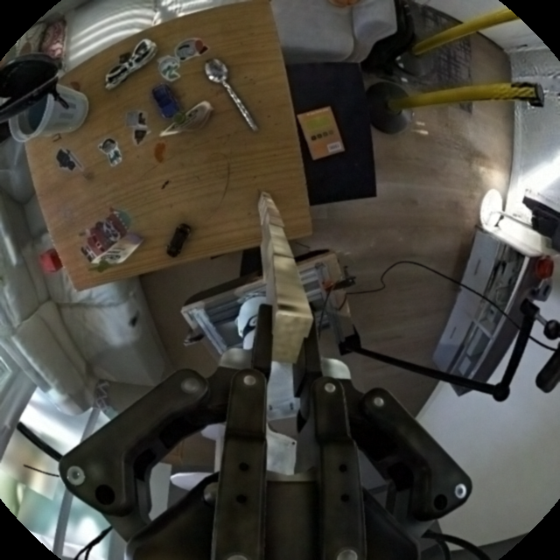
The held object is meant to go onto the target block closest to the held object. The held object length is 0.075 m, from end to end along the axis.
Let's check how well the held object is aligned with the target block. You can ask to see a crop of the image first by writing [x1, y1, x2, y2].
[200, 220, 400, 420]
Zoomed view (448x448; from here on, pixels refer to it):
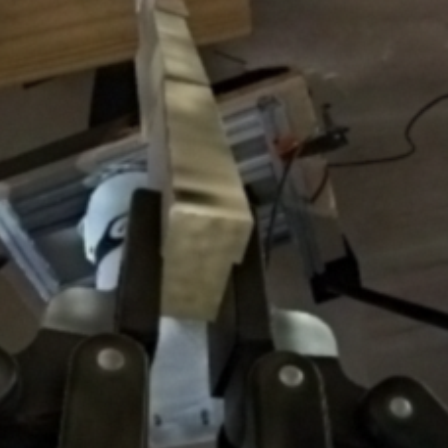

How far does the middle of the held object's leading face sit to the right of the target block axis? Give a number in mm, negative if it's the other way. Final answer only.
+0.2

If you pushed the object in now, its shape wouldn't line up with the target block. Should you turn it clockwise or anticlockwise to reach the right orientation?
Turn it clockwise.

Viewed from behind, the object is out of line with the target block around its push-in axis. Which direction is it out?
Counterclockwise

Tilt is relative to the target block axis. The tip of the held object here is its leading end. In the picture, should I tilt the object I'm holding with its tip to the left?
Yes

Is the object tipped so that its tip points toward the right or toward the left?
Its tip points toward the right.

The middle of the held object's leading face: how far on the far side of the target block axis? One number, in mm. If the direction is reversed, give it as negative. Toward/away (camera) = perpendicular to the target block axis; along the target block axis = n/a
+0.1

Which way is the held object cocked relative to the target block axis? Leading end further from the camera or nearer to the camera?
Further

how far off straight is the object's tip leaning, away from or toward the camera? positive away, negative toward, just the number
+5°
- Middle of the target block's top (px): [176, 114]
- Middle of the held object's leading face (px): [178, 120]
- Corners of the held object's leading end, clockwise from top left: [161, 78], [210, 87], [193, 160], [146, 153]
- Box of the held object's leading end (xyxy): [146, 78, 210, 160]
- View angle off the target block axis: 27°
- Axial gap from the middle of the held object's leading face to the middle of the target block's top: 4.6 mm
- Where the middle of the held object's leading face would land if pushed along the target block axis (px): [176, 114]
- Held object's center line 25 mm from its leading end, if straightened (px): [187, 163]
